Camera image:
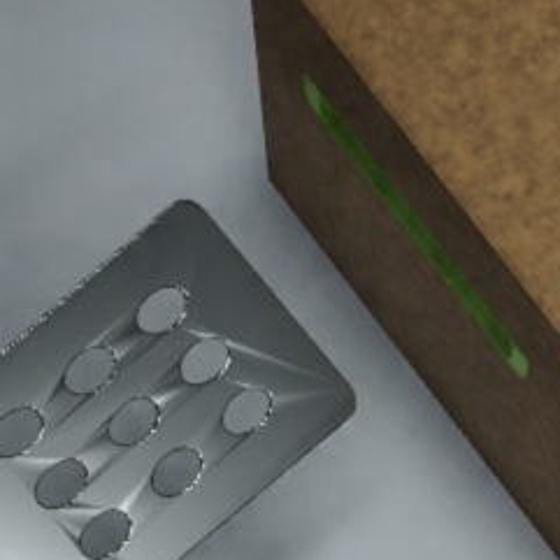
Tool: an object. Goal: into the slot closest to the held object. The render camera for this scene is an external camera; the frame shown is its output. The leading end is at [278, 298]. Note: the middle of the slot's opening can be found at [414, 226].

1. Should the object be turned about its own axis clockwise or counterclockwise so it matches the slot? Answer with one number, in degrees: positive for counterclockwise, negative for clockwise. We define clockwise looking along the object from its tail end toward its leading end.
22

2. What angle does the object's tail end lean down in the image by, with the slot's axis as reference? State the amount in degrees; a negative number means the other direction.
6

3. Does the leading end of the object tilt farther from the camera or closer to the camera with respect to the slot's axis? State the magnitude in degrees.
7° farther

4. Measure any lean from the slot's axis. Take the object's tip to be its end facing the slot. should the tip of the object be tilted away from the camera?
no

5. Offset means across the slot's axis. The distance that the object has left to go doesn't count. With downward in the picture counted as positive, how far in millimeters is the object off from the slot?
-2 mm

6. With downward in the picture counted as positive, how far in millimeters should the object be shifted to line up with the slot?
+2 mm
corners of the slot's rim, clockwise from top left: [318, 91], [512, 343], [510, 362], [319, 114]
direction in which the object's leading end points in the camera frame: [0.66, -0.64, 0.39]
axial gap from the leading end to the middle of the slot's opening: 15 mm
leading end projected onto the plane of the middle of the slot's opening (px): [405, 214]
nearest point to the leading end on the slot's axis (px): [288, 311]
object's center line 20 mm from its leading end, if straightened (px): [103, 414]
